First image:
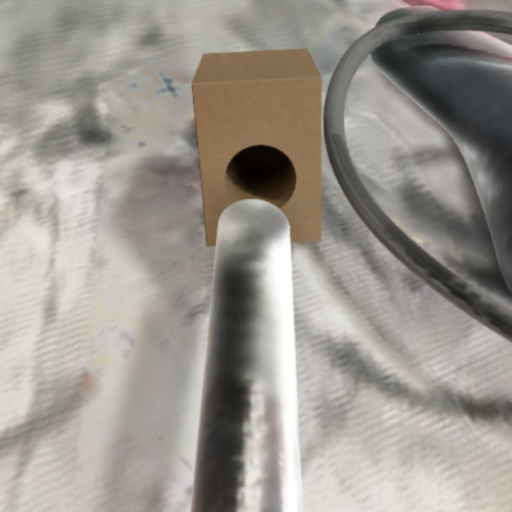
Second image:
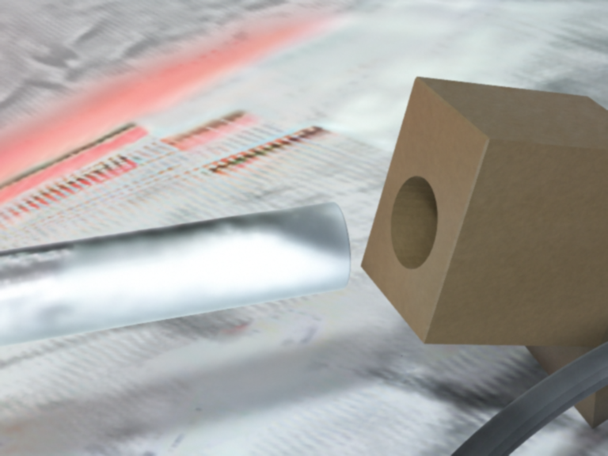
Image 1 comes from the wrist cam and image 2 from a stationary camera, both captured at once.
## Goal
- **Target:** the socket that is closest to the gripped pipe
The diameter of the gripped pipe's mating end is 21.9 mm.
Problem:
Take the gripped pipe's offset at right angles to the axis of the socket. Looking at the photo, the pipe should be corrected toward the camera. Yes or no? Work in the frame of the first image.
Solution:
Yes
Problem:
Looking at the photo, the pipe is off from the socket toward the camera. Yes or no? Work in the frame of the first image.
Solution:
No
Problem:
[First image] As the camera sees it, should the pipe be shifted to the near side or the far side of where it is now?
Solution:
the near side
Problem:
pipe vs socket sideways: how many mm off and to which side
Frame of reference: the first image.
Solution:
2.4 mm, left
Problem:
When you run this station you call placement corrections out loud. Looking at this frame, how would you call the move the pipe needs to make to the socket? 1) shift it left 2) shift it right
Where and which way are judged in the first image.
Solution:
2
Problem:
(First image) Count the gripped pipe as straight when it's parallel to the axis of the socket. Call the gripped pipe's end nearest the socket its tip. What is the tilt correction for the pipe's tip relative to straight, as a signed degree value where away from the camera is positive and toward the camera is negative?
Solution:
+14°
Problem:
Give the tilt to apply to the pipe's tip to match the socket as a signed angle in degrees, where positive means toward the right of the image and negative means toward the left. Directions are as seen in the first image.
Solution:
-2°
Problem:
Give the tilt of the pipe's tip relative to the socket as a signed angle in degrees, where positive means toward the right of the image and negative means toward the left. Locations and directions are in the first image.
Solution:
+2°
